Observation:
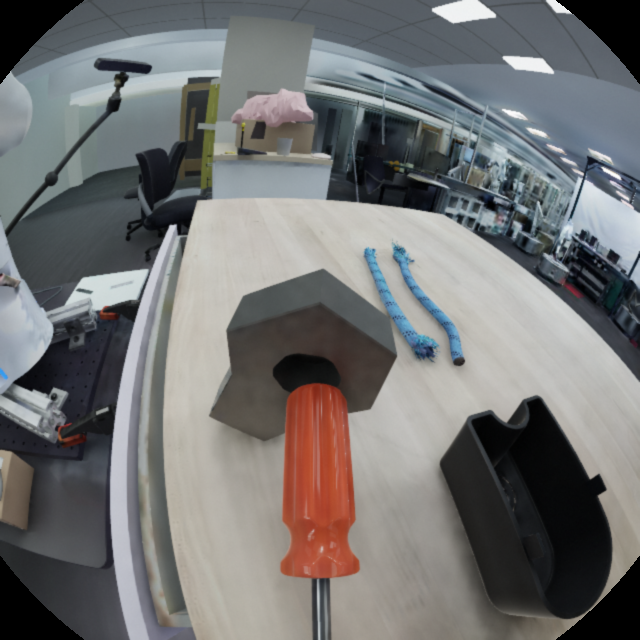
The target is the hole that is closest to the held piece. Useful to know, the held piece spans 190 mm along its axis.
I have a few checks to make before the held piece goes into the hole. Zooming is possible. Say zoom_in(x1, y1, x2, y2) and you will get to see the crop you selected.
zoom_in(200, 310, 510, 620)
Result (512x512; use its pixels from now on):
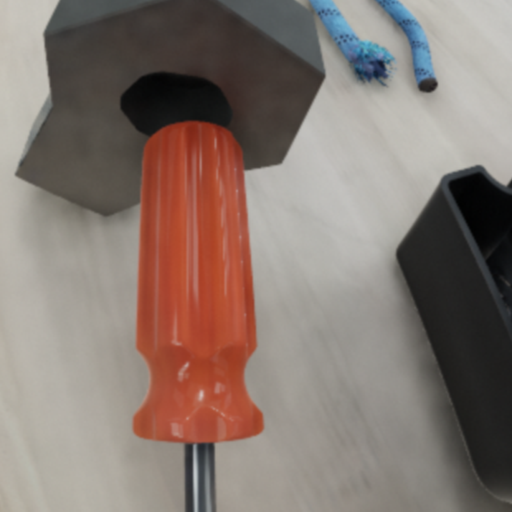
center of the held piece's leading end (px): (192, 140)
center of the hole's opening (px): (176, 110)
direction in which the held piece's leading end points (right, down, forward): [-0.02, -0.68, 0.73]
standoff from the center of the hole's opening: 4 mm
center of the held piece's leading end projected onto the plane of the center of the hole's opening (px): (193, 130)
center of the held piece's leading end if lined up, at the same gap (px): (174, 121)
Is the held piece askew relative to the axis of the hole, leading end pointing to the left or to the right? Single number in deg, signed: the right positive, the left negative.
-5
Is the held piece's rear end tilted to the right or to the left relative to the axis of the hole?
right
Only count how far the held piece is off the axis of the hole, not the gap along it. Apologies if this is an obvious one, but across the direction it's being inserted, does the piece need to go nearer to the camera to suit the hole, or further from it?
nearer
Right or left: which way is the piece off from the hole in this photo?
It's off to the right.
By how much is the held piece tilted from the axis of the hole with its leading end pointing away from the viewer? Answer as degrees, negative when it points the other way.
-4
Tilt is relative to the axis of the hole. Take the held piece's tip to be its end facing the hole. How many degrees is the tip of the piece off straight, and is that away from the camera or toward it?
4°, toward the camera
